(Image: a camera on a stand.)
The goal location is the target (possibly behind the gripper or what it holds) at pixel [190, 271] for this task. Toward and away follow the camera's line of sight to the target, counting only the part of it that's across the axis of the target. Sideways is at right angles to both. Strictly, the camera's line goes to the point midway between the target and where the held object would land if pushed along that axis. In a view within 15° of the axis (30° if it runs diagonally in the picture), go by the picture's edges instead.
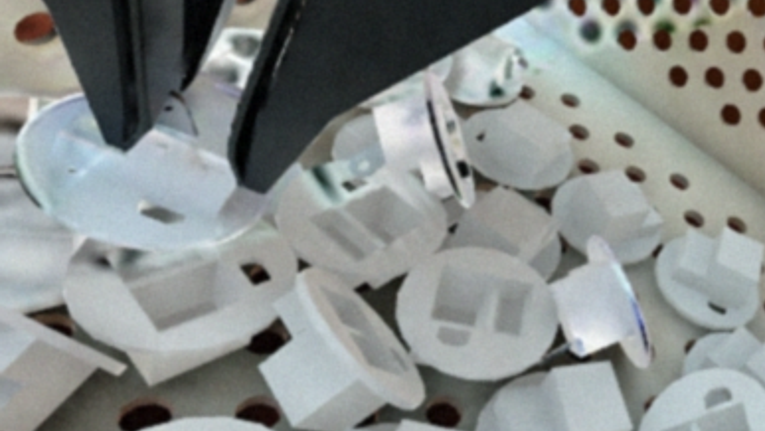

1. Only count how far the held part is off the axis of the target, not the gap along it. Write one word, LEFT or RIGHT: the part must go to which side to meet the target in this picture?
RIGHT
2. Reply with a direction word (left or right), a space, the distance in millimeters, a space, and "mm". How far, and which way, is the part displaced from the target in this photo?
left 6.5 mm
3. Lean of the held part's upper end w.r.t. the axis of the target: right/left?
Right
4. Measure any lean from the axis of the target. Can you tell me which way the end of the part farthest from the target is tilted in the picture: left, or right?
Right
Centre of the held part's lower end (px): (154, 173)
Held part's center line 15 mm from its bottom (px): (184, 112)
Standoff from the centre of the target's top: 21.2 mm
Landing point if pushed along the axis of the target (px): (146, 257)
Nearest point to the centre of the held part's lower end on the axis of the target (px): (202, 190)
